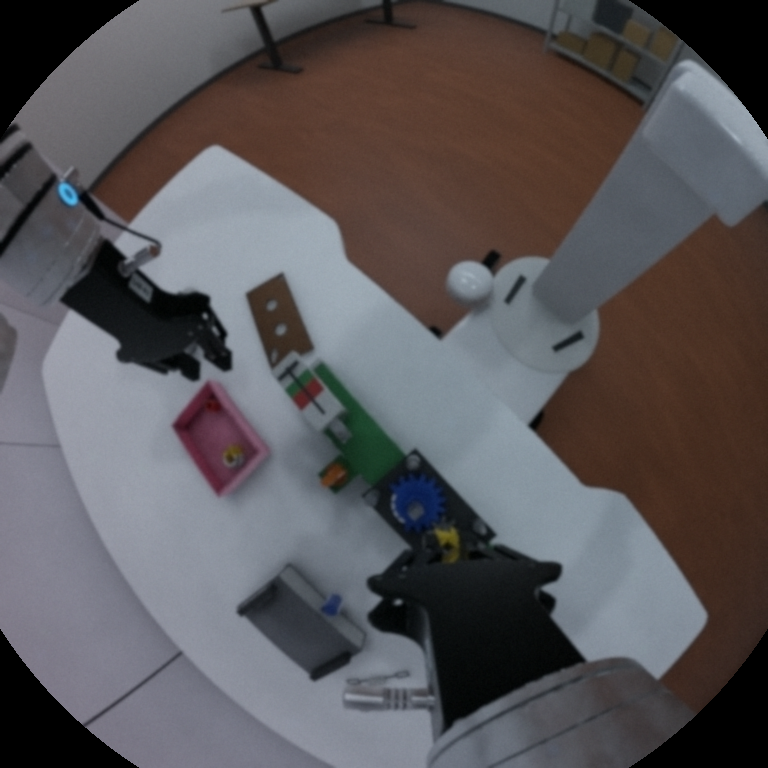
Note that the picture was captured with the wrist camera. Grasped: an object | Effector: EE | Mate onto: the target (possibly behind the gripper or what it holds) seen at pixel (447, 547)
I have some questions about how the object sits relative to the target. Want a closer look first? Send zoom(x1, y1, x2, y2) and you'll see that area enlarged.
zoom(390, 500, 490, 600)
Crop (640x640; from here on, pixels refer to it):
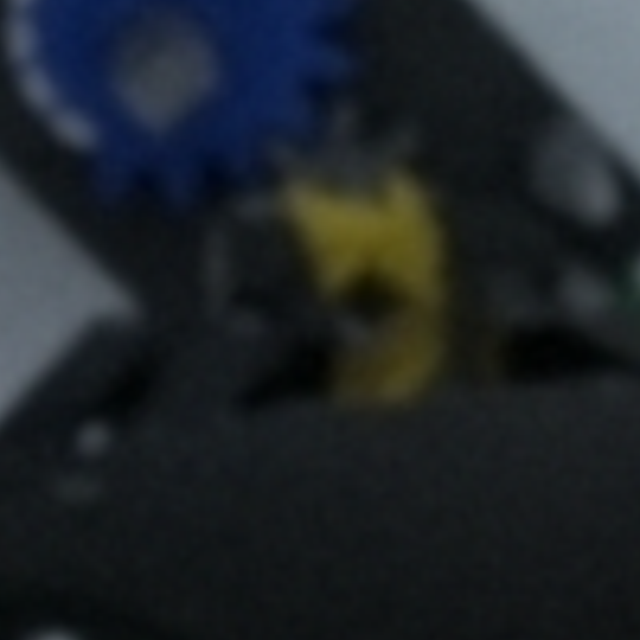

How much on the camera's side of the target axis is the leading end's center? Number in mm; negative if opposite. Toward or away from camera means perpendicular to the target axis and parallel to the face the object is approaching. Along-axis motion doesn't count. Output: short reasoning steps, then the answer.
Leading end at (351, 302), target at (366, 304)
Gap along the axis ≈ 3.6 mm
Pushed straight on, it lands at (348, 290)
Its miss has a component of 17.9 px toward the camera
Scale that way ≈ 8.27 px/mm
Offset = 17.9 / 8.27 = 2.2 mm
Final answer: +2.2

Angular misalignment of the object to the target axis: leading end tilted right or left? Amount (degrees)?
6 deg left

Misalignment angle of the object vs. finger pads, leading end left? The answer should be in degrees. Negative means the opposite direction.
0

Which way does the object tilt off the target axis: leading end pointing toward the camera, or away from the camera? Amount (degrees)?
10 deg away

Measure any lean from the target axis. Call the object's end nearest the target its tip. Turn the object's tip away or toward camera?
toward

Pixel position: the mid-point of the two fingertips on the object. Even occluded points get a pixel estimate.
(363, 288)

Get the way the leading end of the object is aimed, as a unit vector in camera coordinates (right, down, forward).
[0.04, 0.33, 0.94]

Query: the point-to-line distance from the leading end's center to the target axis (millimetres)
2.6
